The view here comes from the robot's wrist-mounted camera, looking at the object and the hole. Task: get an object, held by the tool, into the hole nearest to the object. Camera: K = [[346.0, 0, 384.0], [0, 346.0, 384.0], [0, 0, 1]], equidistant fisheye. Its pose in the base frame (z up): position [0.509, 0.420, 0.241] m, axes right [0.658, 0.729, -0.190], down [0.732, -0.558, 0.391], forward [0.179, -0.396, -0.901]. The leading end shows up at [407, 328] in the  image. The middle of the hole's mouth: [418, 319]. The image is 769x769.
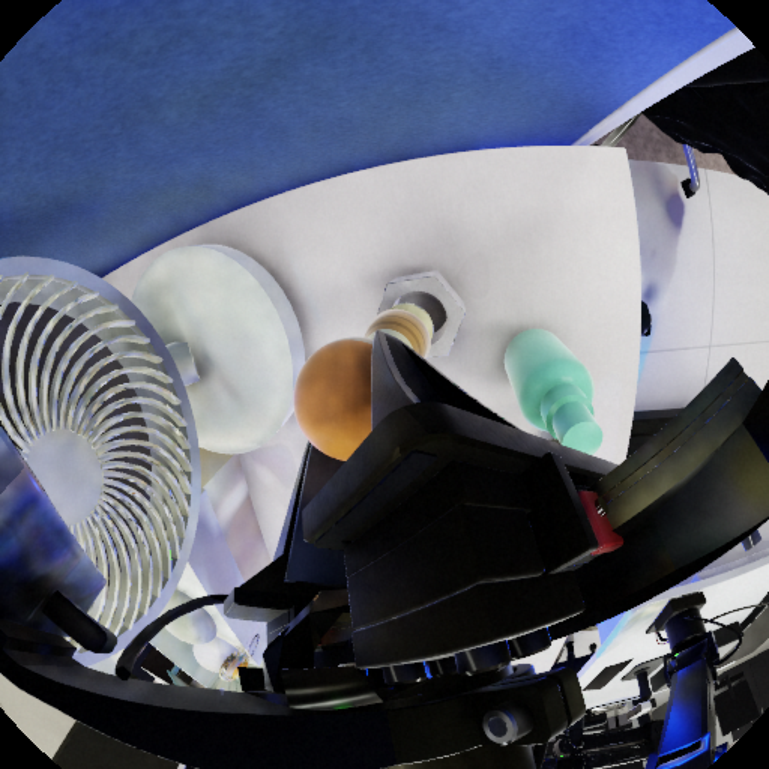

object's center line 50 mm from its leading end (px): [381, 363]
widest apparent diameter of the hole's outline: 58 px
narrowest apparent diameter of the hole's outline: 56 px
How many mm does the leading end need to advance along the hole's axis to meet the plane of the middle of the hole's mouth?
Can't tell exactly when looking along the axis: roughly 0 to 22 mm. A look from the side would help.
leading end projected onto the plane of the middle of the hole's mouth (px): [409, 323]
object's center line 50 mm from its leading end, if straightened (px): [392, 356]
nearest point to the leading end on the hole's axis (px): [416, 324]
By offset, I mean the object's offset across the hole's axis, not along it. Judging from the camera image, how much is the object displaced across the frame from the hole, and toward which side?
5.0 mm toward the left
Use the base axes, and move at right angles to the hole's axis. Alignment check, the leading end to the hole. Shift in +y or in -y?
+y
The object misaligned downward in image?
Yes
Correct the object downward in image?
No
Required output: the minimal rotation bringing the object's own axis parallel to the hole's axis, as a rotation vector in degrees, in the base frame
[-7, 1, 0]
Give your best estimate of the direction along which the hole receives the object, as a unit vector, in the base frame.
[0.00, 0.00, -1.00]
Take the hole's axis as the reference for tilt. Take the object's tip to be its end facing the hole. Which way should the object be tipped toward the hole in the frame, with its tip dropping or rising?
dropping
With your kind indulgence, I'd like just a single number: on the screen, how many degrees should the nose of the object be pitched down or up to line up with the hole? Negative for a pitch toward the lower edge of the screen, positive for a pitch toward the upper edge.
-4°
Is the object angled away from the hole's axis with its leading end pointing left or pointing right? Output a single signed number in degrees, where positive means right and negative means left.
6
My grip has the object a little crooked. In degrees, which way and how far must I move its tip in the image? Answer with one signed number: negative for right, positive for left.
6°
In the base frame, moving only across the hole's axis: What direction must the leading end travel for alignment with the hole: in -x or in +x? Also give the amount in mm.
+x, 1.4 mm
